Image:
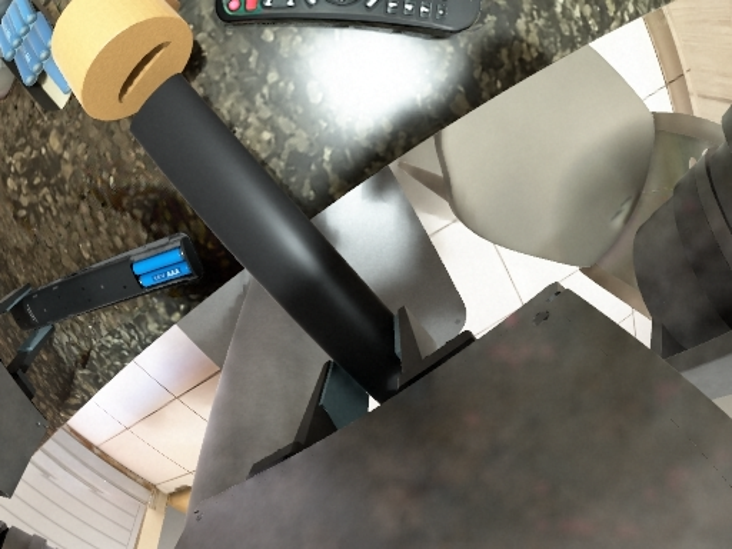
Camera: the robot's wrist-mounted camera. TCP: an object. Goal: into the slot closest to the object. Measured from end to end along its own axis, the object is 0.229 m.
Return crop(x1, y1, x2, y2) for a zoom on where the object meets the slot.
crop(0, 0, 370, 370)
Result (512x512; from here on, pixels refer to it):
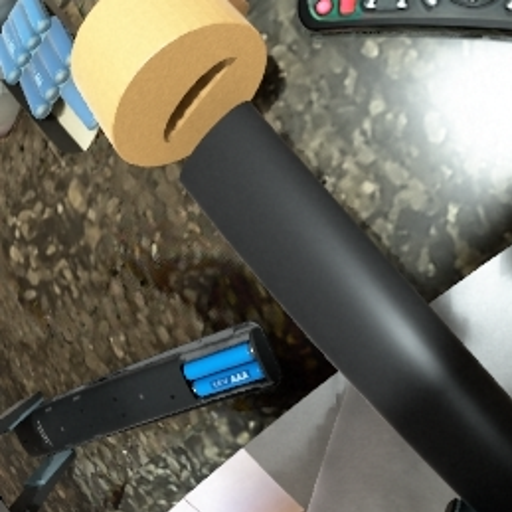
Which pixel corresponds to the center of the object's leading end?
[207, 141]
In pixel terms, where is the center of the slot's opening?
[192, 98]
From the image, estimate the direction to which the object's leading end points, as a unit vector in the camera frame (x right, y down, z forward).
[-0.64, -0.73, -0.23]
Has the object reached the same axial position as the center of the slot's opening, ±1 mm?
no
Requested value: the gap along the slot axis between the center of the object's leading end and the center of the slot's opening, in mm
18 mm
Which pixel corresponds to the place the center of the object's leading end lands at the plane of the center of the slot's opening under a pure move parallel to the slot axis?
[184, 111]
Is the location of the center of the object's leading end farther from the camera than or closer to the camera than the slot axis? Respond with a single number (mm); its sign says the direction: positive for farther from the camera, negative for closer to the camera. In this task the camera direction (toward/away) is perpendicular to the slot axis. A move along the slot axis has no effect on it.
+3
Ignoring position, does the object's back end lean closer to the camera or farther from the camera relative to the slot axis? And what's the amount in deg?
farther, 4°
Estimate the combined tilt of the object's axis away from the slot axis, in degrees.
4°
